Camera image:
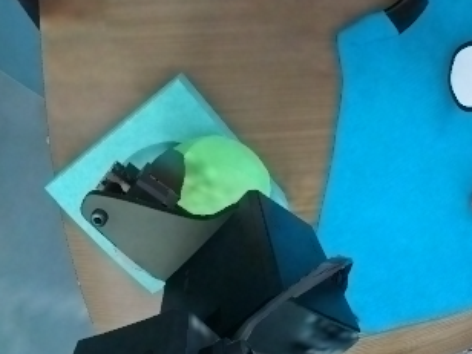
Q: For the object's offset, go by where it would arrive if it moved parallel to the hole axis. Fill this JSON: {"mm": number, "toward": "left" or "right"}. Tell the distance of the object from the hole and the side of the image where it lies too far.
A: {"mm": 20, "toward": "right"}
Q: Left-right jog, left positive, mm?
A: 20 mm
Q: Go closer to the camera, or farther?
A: Farther.
